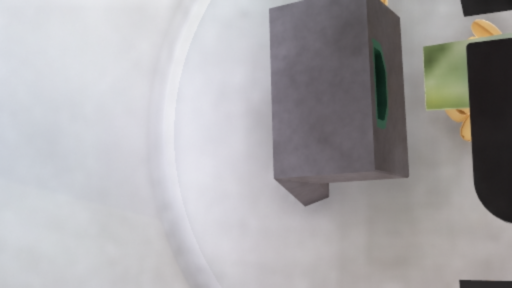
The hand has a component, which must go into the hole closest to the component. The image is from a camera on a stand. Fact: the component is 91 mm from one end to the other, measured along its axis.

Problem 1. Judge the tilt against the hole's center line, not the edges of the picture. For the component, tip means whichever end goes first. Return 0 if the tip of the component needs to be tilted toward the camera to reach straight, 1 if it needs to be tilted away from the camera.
1

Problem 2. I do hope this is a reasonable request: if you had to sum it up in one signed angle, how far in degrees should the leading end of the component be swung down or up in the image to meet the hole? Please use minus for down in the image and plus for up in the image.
-3.4°

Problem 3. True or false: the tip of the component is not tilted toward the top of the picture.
False

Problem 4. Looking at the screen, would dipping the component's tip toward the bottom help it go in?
Yes
